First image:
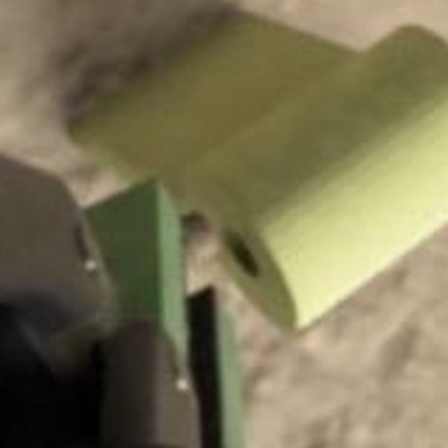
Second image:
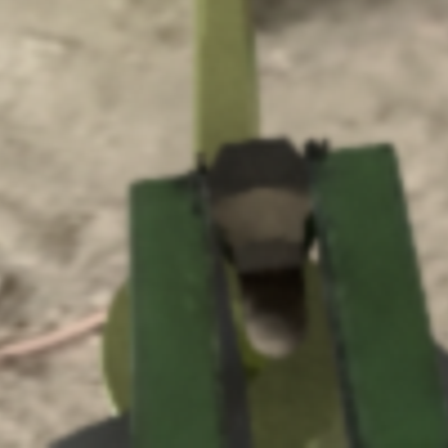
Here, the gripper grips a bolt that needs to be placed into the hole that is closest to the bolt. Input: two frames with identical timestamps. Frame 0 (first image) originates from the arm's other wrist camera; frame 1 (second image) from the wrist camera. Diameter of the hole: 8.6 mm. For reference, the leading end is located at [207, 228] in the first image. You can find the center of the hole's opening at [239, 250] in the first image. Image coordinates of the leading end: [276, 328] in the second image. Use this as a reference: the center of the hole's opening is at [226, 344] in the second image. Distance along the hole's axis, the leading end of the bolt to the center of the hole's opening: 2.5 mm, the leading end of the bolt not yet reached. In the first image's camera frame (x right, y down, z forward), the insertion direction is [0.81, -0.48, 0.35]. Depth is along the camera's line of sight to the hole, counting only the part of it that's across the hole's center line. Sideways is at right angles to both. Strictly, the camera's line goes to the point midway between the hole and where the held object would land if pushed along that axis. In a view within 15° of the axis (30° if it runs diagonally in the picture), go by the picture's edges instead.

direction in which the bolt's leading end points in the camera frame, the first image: [0.83, -0.47, 0.31]
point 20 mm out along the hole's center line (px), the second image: [208, 248]
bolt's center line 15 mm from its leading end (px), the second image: [267, 247]
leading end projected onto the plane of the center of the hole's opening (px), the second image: [278, 339]
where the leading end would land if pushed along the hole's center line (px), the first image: [223, 218]
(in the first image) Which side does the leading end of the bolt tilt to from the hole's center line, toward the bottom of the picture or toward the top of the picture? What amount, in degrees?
2° down
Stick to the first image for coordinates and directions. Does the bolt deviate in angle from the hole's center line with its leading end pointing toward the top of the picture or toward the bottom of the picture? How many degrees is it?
2° down
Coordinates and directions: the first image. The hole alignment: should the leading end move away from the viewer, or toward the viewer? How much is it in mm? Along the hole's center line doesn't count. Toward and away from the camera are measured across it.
2.4 mm away
